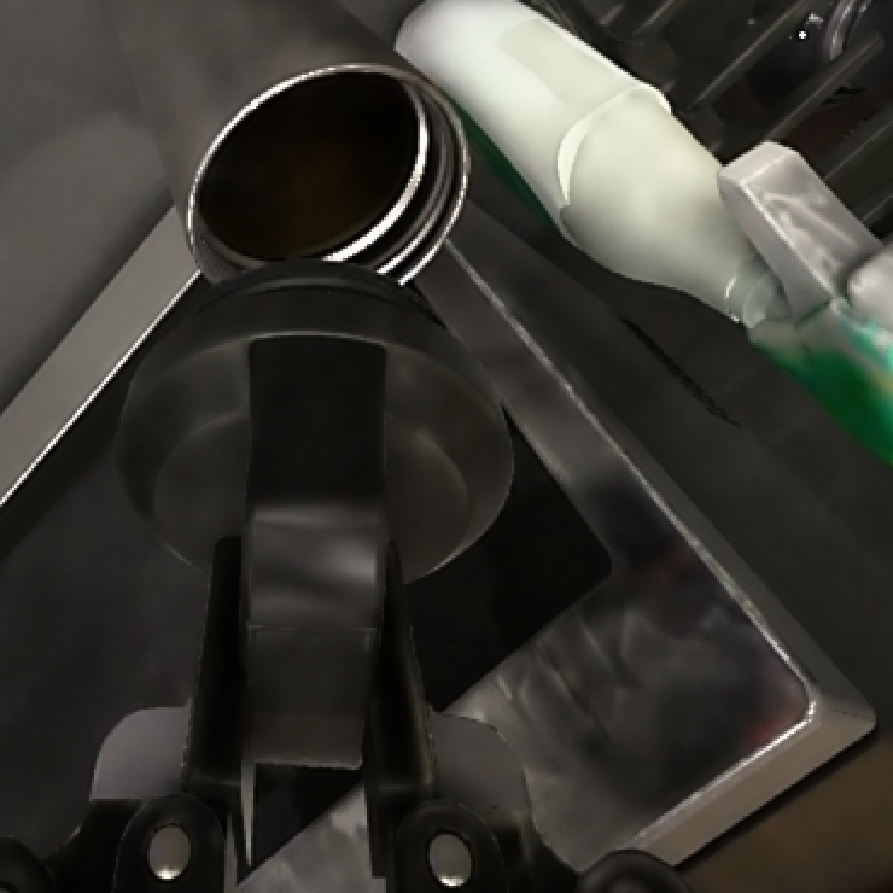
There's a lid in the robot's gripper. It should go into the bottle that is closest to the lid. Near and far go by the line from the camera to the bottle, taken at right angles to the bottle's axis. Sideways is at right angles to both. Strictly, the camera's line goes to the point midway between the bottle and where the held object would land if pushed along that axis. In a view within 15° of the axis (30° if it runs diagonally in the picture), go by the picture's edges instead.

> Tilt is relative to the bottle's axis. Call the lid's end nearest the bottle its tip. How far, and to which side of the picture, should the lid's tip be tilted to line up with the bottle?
18° to the left
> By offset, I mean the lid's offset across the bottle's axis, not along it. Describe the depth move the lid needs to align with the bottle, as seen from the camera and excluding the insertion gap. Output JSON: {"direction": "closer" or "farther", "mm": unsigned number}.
{"direction": "closer", "mm": 12}
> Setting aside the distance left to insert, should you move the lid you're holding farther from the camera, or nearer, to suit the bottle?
Nearer
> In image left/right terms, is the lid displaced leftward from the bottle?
Yes
